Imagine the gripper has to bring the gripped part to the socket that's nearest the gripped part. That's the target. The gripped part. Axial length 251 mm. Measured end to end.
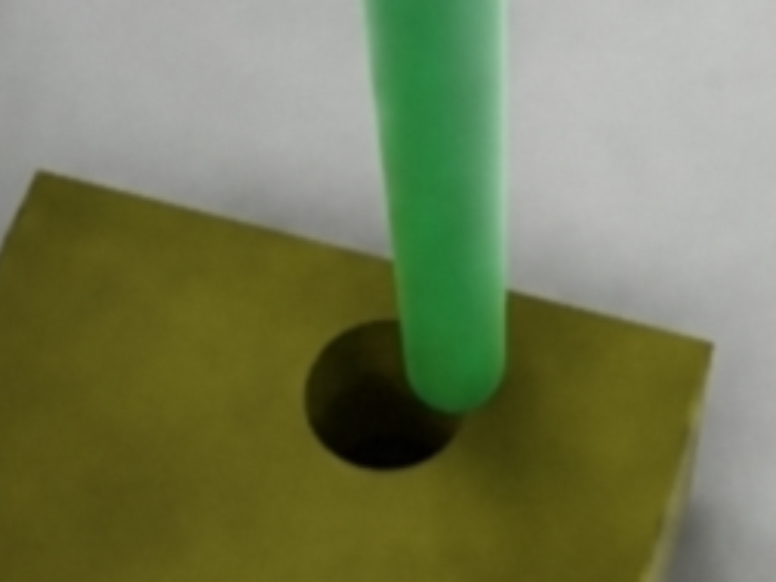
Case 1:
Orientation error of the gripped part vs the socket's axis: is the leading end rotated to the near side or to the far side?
far side
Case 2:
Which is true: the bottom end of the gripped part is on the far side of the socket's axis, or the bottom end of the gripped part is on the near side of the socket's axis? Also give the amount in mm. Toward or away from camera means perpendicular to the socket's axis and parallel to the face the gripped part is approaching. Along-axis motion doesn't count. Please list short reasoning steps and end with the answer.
Leading end at (455, 360), socket at (387, 393)
Gap along the axis ≈ 3.2 mm
Pushed straight in, it lands at (454, 382)
Its miss has a component of 11.6 px to the far side
Scale that way ≈ 11.31 px/mm
Offset = 11.6 / 11.31 = 1.0 mm
Answer: 1.0 mm to the far side
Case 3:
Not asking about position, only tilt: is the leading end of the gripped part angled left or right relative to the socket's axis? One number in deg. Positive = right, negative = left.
2
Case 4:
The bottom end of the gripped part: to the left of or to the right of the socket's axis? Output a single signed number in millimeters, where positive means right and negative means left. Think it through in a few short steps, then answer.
Leading end at (455, 360), socket at (387, 393)
Gap along the axis ≈ 3.2 mm
Pushed straight in, it lands at (454, 382)
Its miss has a component of 67.1 px right
Scale that way ≈ 13.05 px/mm
Offset = 67.1 / 13.05 = 5.1 mm
Answer: 5.1
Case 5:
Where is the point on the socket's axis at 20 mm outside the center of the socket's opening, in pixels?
(386, 250)
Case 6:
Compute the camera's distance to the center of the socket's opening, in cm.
22.8 cm
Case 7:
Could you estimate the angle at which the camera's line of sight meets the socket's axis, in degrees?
30
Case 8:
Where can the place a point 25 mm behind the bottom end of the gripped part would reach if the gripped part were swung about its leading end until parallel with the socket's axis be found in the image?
(460, 173)
